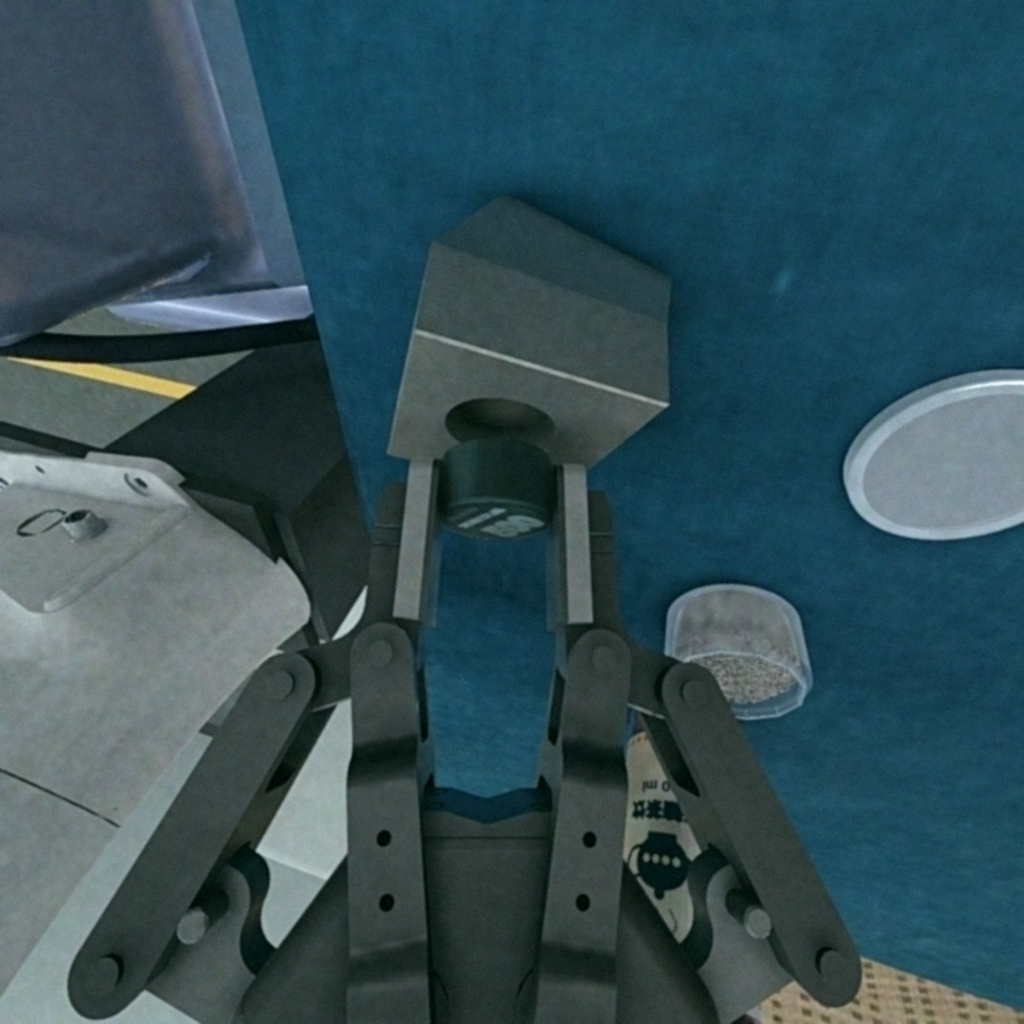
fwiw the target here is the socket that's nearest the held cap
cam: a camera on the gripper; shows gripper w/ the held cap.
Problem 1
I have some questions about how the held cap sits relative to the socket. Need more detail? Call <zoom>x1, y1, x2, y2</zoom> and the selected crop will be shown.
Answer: <zoom>370, 340, 600, 570</zoom>
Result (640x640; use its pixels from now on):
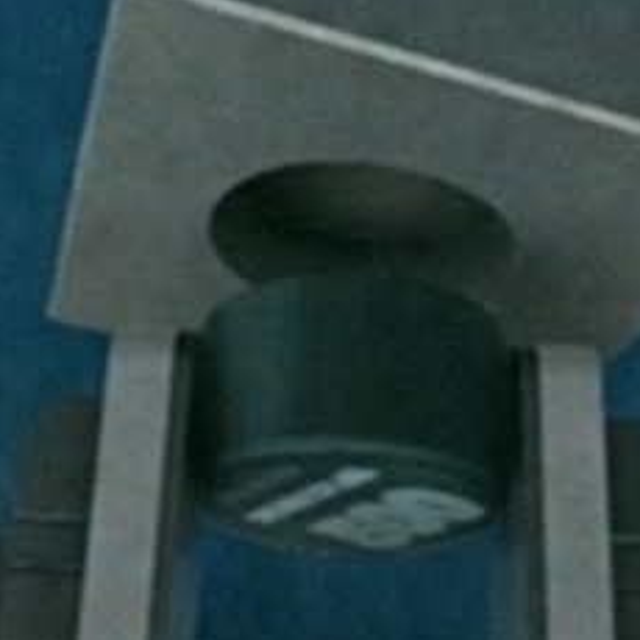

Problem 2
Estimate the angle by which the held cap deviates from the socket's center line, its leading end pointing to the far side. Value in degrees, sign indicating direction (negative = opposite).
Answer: 0

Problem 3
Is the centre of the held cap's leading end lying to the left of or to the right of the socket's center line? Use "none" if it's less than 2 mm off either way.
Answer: none
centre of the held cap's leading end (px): (355, 346)
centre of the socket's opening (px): (363, 249)
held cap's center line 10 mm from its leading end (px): (351, 449)
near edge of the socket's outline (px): (373, 162)
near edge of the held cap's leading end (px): (363, 271)
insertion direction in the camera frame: [0.09, -0.94, 0.34]
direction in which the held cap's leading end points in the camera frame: [0.02, -0.94, 0.34]
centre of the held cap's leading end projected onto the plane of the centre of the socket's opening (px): (365, 250)
